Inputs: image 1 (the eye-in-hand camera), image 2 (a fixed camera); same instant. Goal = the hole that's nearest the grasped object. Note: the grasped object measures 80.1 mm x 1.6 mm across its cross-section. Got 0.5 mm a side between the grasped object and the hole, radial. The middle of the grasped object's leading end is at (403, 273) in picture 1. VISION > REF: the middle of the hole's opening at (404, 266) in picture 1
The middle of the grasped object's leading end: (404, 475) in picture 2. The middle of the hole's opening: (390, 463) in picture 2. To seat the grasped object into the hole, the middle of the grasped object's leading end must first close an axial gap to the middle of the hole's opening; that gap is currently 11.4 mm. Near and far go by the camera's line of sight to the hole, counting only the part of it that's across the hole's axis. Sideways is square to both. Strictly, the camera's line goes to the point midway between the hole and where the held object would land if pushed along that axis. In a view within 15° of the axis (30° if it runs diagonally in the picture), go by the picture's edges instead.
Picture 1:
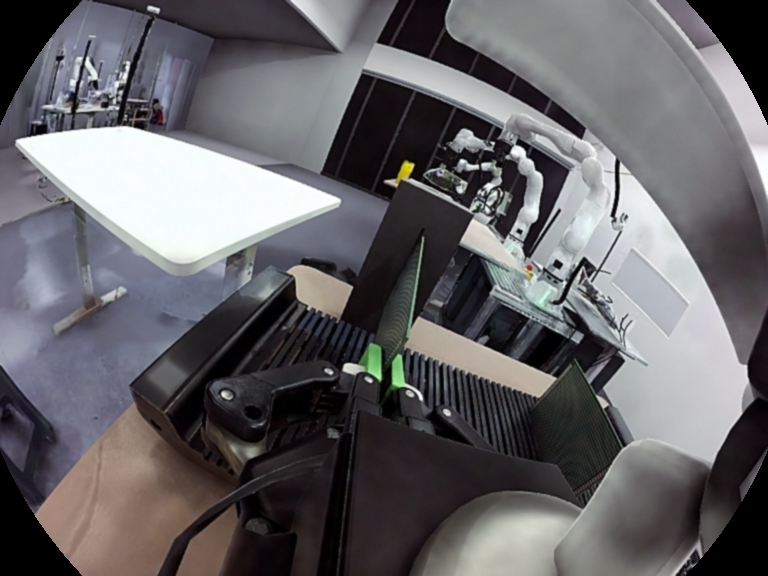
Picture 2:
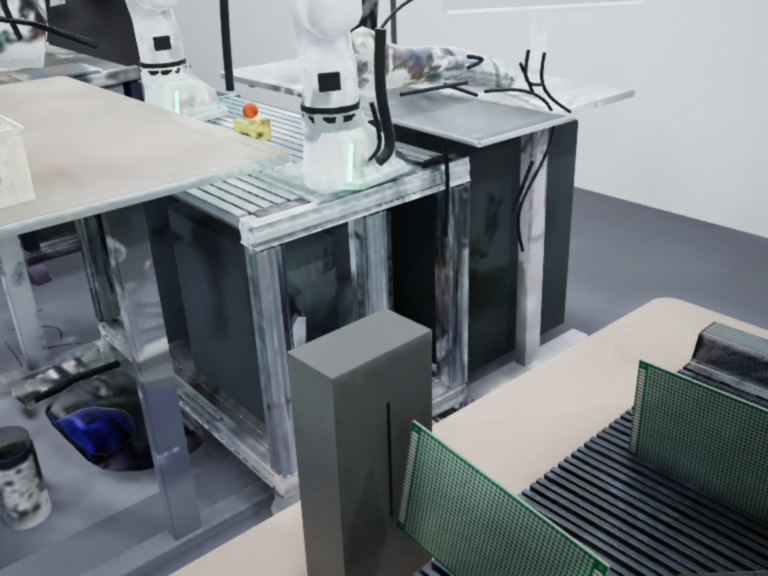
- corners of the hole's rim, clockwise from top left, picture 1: (422, 227), (425, 228), (388, 302), (386, 301)
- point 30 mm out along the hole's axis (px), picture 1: (402, 279)
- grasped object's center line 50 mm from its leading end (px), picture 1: (395, 307)
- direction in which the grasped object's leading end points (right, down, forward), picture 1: [0.18, -0.55, 0.82]
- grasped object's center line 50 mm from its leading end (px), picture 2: (473, 530)
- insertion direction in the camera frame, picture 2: [-0.68, -0.30, 0.67]
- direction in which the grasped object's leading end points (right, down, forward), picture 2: [-0.69, -0.44, 0.57]
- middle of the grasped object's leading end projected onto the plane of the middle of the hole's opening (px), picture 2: (390, 465)
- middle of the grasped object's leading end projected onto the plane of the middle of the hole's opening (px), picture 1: (404, 268)
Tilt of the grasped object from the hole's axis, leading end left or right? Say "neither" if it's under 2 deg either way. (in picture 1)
neither
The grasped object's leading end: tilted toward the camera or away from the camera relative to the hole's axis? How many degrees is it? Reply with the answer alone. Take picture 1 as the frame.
toward, 10 deg
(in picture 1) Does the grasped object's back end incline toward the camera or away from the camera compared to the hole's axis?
away
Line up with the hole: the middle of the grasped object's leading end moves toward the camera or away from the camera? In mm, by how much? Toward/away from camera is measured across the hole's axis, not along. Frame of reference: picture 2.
toward, 1.7 mm
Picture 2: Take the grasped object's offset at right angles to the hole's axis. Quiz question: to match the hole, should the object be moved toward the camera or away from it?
Toward it
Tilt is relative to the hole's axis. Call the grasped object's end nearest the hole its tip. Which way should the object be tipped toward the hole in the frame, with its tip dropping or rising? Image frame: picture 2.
dropping
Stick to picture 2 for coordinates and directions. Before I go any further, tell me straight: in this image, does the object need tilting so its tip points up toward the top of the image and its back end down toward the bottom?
No
